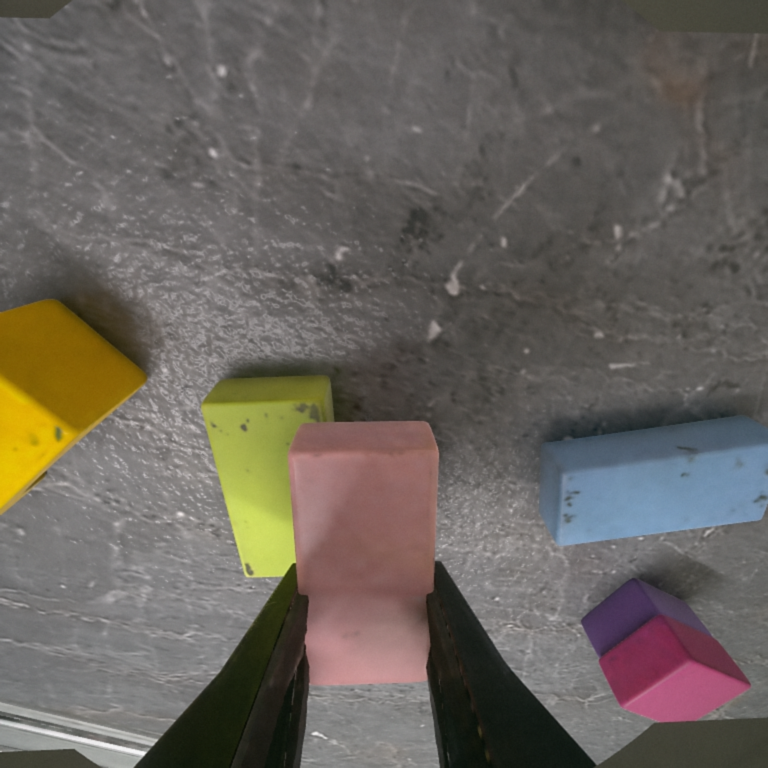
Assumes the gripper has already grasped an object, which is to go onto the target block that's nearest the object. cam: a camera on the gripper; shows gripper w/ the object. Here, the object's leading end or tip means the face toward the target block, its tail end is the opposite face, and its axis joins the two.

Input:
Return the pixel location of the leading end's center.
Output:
(366, 533)
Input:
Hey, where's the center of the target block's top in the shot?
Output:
(278, 500)
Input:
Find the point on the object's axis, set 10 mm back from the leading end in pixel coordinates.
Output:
(365, 562)
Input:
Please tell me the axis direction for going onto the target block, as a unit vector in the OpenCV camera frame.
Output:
[-0.03, -0.43, 0.90]
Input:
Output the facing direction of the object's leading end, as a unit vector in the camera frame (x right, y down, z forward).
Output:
[-0.03, -0.29, 0.96]
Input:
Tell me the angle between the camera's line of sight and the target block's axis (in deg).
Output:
43
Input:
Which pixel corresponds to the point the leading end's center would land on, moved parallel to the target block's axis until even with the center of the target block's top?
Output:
(366, 502)
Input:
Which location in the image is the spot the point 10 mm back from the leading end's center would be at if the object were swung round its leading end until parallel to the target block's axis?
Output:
(366, 568)
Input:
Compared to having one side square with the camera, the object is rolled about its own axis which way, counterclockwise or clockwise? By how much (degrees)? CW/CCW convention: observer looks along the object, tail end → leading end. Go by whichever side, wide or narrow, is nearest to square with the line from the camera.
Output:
2° counterclockwise
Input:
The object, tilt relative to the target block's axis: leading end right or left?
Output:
right
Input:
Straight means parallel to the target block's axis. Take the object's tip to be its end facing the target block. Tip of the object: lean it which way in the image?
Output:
Left
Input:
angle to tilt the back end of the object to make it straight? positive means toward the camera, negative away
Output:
-8°
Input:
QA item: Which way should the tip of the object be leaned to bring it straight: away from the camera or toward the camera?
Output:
The tip should be leaned 8° toward the camera.
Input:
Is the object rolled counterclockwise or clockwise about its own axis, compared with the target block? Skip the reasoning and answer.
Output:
clockwise
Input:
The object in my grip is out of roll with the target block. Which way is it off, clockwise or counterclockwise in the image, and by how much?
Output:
Clockwise, by 2°.
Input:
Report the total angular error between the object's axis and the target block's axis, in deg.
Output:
9
